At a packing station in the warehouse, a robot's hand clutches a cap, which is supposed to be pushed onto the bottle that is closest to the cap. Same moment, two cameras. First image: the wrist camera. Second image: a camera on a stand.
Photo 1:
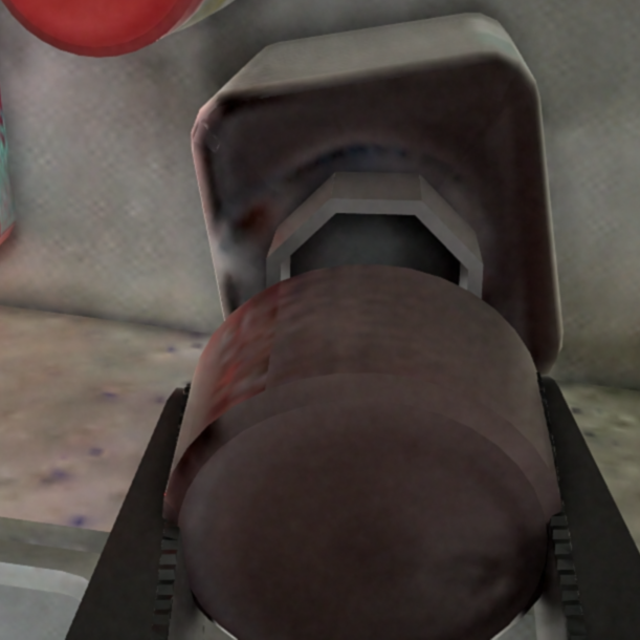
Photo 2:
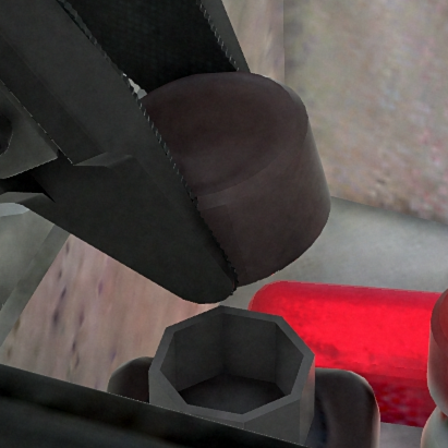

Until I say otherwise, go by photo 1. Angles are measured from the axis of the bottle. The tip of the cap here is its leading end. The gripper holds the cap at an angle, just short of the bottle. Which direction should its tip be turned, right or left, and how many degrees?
Right, 2 degrees
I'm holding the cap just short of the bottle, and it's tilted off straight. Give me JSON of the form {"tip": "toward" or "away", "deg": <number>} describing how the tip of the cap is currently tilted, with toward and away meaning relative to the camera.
{"tip": "toward", "deg": 13}
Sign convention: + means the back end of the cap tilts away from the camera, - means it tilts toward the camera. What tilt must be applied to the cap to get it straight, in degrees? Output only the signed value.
-13
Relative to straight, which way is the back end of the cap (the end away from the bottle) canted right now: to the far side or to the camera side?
Far side
